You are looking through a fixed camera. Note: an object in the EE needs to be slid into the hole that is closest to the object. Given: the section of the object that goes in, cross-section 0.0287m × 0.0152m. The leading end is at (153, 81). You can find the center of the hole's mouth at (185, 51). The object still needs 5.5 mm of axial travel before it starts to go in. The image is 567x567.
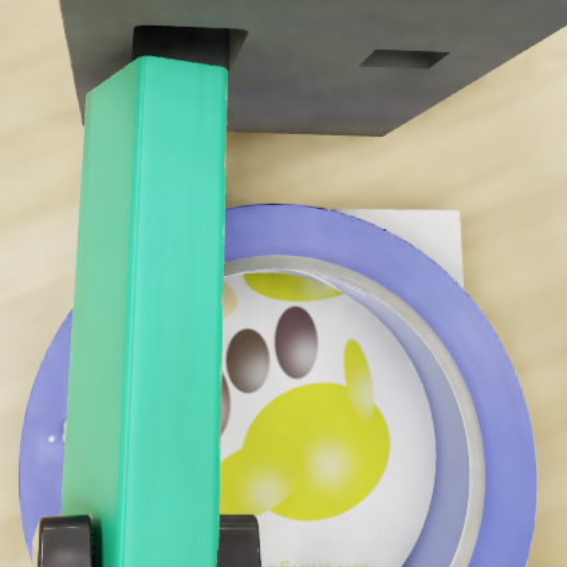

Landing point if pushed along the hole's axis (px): (154, 49)
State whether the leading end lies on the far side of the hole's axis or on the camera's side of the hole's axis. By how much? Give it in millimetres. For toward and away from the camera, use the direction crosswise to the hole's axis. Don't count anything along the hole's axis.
0.1 mm to the camera's side
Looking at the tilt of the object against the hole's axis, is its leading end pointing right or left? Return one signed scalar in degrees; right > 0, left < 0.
1
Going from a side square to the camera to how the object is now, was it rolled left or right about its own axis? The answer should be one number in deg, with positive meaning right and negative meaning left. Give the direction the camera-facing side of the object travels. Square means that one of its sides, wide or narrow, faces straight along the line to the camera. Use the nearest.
21
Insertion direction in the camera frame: [0.02, -0.97, 0.24]
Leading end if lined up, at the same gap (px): (184, 82)
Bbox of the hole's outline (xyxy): [130, 24, 250, 73]
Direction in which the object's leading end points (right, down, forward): [0.03, -0.96, 0.29]
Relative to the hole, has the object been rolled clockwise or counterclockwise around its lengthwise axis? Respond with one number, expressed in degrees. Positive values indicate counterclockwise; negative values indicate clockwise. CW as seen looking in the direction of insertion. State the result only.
-19
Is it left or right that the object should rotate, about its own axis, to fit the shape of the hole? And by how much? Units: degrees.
19 degrees left
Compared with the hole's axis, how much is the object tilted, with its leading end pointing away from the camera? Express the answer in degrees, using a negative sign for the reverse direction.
3
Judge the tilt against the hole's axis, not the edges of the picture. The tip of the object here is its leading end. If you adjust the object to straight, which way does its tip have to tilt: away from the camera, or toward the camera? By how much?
Toward the camera, 3 degrees
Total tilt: 3 degrees
